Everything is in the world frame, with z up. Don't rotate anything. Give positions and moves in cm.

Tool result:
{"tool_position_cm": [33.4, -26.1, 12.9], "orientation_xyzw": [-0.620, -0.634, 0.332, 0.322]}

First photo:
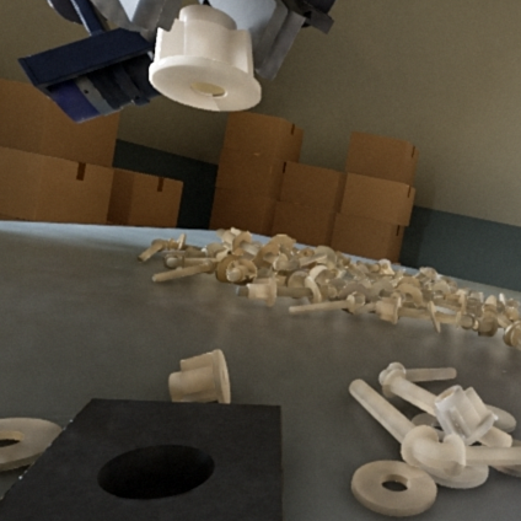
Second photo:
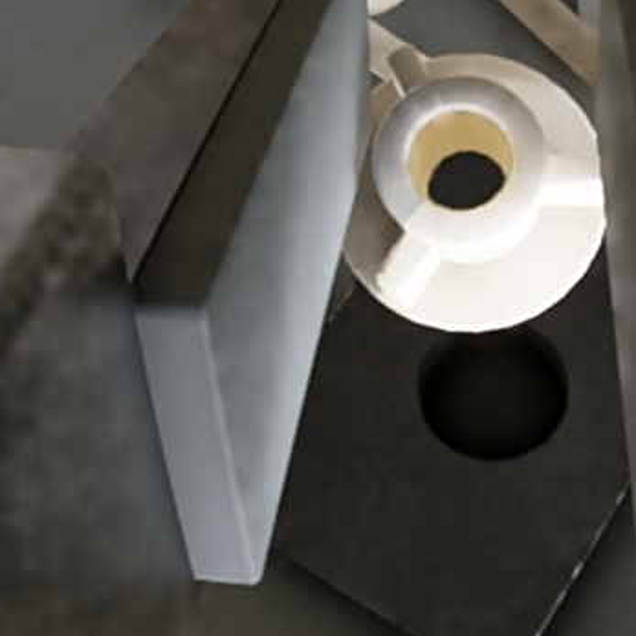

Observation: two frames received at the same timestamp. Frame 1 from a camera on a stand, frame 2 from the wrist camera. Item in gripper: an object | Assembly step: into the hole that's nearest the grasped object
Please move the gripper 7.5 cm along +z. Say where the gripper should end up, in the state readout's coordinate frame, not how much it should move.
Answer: [33.4, -26.1, 20.4]
